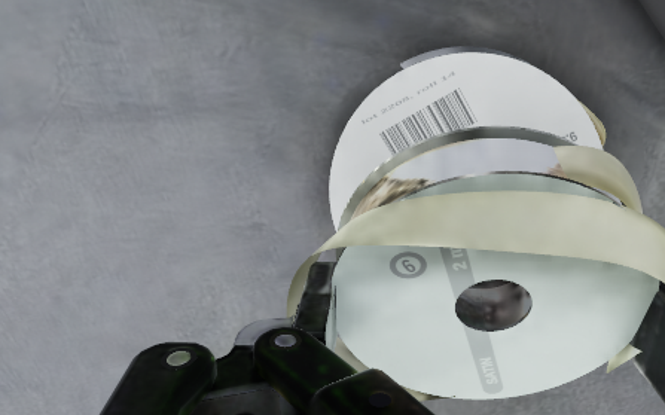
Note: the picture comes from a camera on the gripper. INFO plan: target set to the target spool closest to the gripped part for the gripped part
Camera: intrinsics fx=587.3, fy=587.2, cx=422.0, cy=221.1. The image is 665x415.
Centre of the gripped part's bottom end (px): (484, 253)
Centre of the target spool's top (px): (468, 198)
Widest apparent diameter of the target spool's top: 279 px
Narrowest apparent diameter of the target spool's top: 264 px
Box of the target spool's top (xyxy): [330, 52, 606, 319]
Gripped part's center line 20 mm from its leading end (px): (493, 307)
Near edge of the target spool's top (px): (422, 60)
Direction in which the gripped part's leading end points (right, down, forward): [-0.03, -0.64, 0.77]
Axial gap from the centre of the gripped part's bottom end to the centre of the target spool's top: 45.9 mm
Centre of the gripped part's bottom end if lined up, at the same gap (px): (487, 252)
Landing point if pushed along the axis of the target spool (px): (466, 199)
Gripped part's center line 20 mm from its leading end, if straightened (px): (495, 287)
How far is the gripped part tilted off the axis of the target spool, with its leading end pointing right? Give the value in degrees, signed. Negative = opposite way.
+7
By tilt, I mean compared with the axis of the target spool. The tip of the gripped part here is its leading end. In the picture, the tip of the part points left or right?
right
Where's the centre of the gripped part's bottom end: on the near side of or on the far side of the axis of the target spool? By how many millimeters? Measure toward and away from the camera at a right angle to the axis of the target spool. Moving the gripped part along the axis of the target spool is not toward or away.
0.2 mm to the far side
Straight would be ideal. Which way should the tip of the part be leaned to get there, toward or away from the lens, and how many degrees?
Away from the lens, 17°
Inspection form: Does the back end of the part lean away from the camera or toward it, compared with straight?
The back end leans 17° away from the camera.
